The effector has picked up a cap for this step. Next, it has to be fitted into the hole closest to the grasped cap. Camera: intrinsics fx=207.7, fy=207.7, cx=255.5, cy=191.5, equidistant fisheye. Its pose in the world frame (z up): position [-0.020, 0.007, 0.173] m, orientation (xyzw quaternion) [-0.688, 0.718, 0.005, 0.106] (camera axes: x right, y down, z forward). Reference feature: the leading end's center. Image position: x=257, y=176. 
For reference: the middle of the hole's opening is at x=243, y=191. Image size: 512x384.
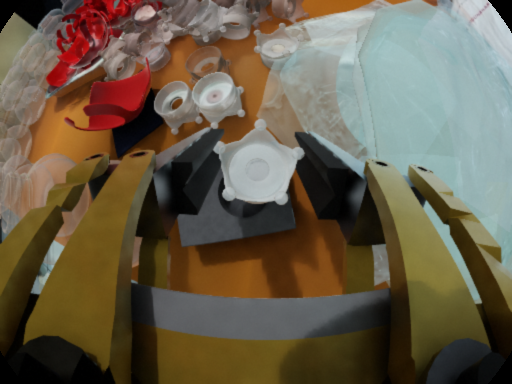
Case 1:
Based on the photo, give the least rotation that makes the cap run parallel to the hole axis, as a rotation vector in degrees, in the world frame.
[-10, -4, 0]
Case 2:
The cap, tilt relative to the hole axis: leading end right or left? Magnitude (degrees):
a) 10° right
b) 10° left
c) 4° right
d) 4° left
b
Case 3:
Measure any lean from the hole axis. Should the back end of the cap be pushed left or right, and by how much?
Left, 10°
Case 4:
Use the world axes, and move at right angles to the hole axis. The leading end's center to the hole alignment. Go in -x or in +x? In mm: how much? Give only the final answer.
8.1 mm -x
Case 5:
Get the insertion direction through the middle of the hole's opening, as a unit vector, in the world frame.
[0.00, 0.00, -1.00]
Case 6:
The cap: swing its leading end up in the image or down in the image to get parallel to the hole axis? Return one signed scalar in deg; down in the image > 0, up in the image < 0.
-4
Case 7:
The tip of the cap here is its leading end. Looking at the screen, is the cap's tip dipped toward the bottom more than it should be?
Yes
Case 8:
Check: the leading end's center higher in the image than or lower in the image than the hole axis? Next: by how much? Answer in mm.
8.5 mm higher
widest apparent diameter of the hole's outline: 53 px
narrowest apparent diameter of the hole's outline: 51 px
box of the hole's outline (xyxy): [218, 165, 269, 217]
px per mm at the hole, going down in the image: 1.3
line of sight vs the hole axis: 15°
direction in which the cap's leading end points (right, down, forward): [-0.01, 0.21, 0.98]
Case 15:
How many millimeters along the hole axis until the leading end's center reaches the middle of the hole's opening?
Unclear at this size: roughly 0 to 17 mm. A closer look would help.
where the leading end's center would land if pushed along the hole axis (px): x=259, y=179
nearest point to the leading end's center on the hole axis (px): x=239, y=188
